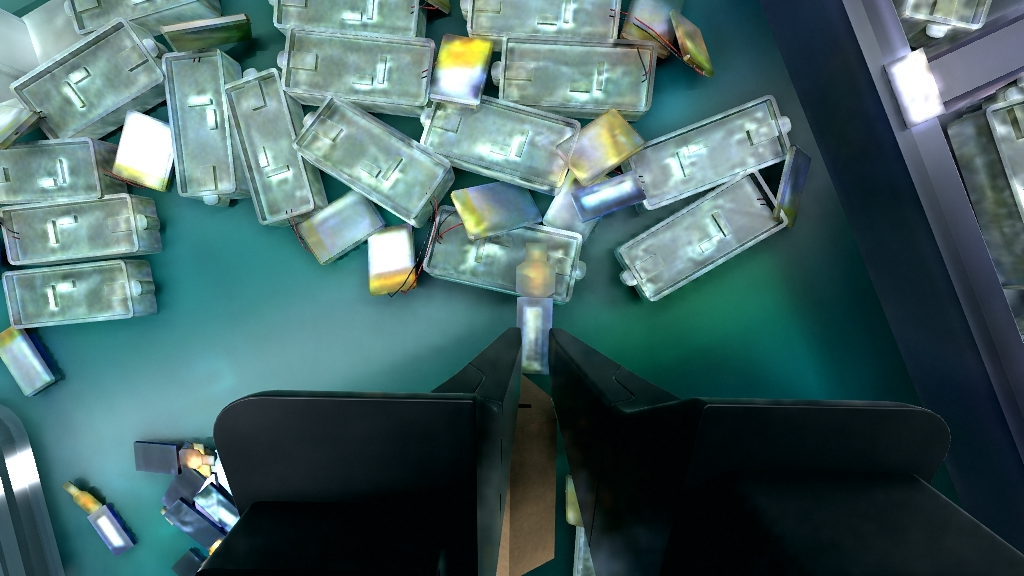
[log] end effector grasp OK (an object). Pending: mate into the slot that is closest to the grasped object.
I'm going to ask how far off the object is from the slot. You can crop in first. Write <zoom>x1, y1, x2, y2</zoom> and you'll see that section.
<zoom>420, 260, 610, 450</zoom>
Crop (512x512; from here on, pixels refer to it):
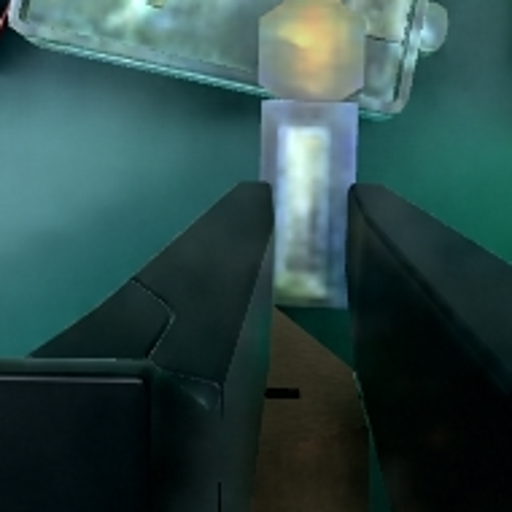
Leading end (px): (304,306)
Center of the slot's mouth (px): (246,392)
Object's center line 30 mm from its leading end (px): (309,66)
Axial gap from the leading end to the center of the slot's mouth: 9 mm
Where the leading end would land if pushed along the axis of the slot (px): (303,376)
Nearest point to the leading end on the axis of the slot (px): (247,319)
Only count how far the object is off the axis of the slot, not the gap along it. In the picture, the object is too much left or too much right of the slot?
Too much right
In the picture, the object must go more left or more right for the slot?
More left
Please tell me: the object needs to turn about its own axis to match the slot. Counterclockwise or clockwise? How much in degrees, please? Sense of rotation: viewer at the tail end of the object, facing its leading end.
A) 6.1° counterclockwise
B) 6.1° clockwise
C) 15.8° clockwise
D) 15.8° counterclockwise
A
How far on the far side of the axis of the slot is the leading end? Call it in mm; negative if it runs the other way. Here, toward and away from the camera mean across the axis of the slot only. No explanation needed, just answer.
5
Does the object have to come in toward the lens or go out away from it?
in
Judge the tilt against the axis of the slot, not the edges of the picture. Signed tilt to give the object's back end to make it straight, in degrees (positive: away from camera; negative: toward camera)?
-2.4°
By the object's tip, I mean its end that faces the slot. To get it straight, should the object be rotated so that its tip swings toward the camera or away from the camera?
Away from the camera
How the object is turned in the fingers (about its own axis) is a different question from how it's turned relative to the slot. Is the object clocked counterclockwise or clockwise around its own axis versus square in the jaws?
Clockwise
